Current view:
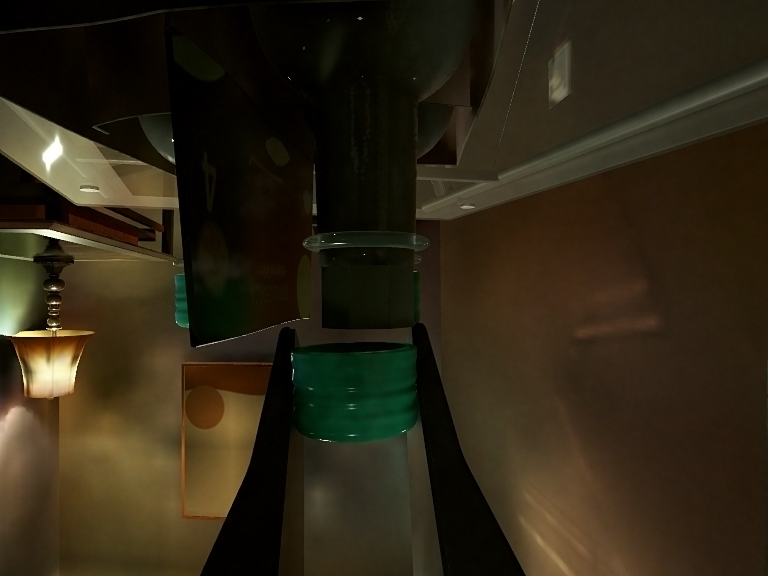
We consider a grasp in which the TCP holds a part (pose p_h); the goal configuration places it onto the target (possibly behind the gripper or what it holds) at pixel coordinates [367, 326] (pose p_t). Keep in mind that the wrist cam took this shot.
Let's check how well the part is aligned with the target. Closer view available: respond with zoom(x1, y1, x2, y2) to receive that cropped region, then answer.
zoom(230, 260, 440, 470)
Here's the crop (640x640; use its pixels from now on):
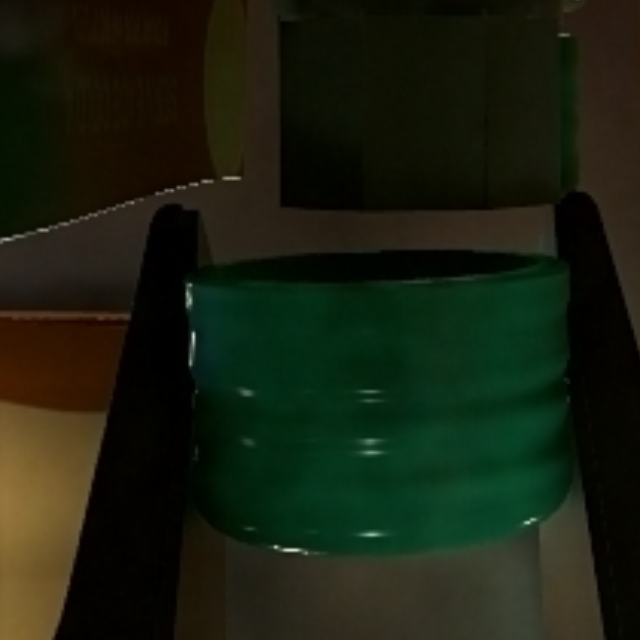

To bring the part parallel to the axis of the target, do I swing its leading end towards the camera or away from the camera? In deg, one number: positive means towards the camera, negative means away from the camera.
0

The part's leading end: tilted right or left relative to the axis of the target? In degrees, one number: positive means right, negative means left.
-1

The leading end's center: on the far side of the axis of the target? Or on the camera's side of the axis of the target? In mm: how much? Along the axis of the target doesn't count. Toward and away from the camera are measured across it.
Can't tell exactly from this view: somewhere between 7.0 mm to the camera's side and 8.0 mm to the far side. A closer look or another angle would help.

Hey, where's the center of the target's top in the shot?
(418, 202)

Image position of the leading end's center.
(378, 264)

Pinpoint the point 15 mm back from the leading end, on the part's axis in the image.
(383, 489)

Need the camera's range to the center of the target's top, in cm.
11.3 cm

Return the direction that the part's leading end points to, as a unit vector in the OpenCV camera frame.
[-0.03, -1.00, 0.02]

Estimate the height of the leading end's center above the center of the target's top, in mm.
3.9 mm

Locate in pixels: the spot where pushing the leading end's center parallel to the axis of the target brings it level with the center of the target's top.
(377, 206)

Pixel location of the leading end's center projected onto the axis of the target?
(418, 258)
